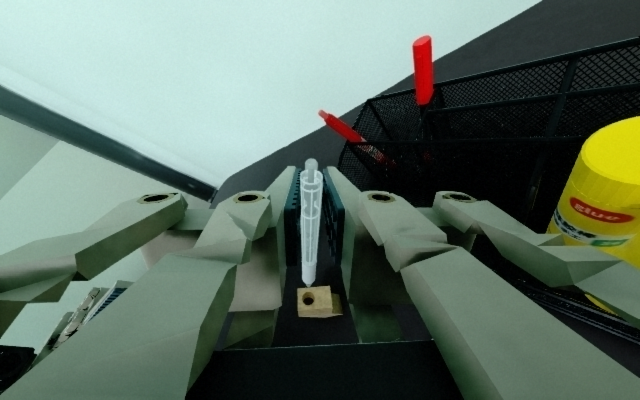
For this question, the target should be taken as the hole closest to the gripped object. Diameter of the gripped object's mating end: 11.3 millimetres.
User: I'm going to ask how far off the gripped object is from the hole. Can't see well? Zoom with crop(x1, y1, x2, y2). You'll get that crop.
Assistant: crop(250, 250, 350, 350)
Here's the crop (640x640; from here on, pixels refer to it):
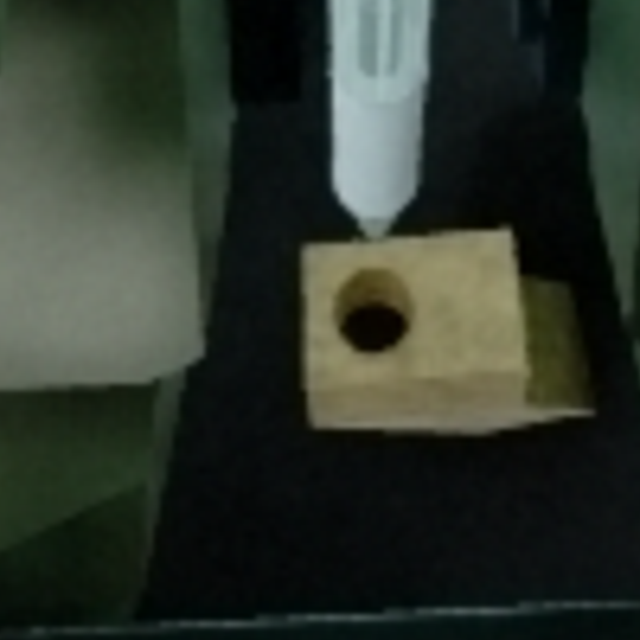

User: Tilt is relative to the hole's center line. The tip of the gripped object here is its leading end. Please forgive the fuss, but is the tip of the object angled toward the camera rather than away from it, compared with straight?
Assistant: No
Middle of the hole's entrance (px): (373, 309)
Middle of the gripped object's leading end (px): (375, 223)
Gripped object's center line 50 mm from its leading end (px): (378, 76)
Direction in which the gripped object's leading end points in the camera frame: [-0.05, 0.69, 0.72]

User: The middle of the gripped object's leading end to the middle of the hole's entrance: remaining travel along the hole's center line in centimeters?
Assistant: Unclear at this size: probably 1.50 to 3.90 cm. A closer look would help.
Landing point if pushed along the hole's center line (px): (377, 293)
